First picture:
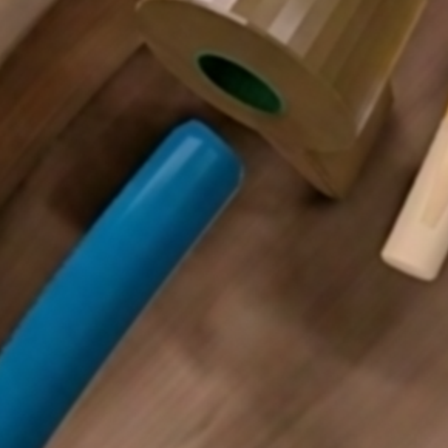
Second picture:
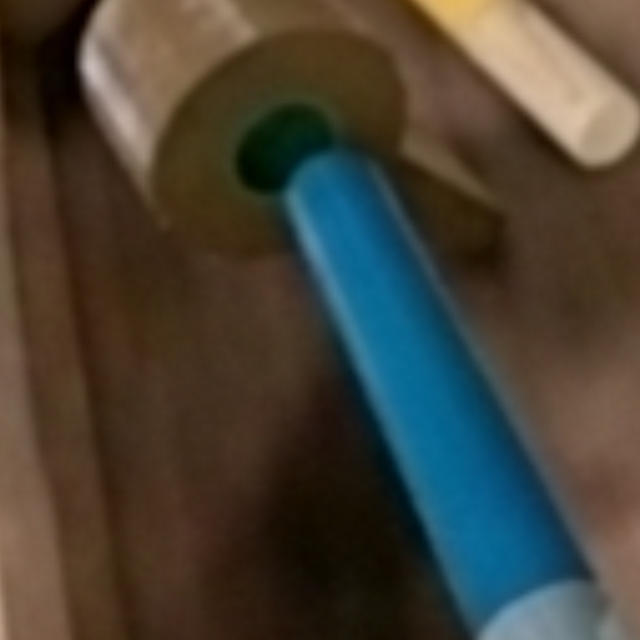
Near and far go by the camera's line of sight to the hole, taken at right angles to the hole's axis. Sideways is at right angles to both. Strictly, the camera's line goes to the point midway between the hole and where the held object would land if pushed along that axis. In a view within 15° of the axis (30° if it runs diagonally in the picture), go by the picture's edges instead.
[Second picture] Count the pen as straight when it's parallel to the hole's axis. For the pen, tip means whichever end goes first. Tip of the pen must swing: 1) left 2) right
1

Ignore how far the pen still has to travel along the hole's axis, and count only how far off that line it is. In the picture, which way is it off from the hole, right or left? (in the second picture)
right

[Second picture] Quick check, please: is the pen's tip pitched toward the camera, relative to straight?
No
